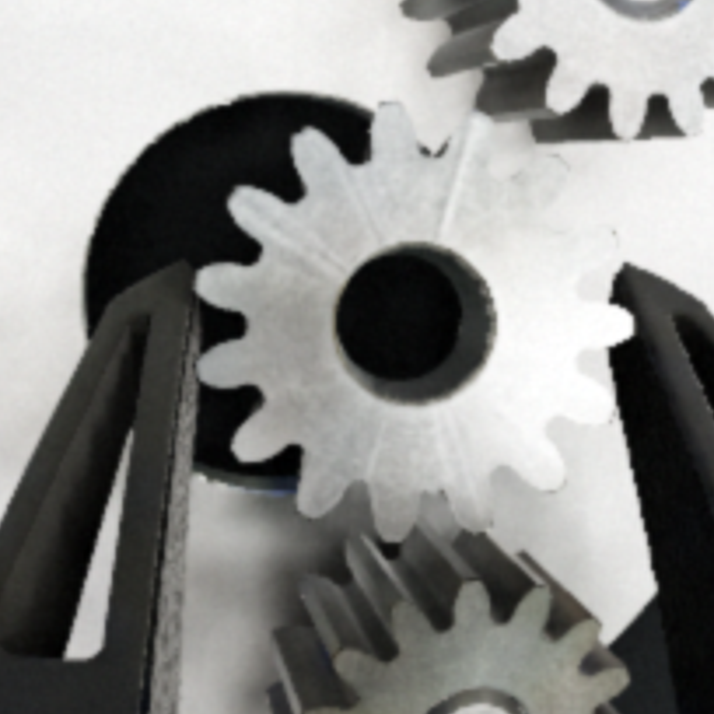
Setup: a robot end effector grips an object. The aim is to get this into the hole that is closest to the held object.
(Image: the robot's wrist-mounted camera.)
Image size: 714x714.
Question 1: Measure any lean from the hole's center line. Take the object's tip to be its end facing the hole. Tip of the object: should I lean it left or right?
Left.
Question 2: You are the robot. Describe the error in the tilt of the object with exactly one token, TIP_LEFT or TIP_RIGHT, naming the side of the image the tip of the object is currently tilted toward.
TIP_RIGHT
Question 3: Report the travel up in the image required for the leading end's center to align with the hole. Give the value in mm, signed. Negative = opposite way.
1.6
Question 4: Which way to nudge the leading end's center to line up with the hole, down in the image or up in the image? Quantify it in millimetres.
up, 1.6 mm
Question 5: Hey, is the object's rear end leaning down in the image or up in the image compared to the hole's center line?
up
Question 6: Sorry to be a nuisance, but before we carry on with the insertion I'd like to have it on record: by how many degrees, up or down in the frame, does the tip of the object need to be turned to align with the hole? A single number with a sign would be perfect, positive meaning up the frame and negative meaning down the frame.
+6°
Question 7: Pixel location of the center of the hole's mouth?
[287, 295]
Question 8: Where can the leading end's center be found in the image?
[398, 317]
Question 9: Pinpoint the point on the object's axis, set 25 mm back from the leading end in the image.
[414, 323]
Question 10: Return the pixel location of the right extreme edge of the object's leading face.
[577, 316]
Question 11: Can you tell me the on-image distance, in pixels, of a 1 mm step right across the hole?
8.1
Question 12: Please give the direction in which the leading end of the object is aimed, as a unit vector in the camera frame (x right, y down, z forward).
[0.00, -0.19, 0.98]
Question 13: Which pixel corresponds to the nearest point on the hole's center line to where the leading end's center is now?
[302, 305]
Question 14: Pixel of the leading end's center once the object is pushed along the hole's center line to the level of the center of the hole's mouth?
[377, 306]
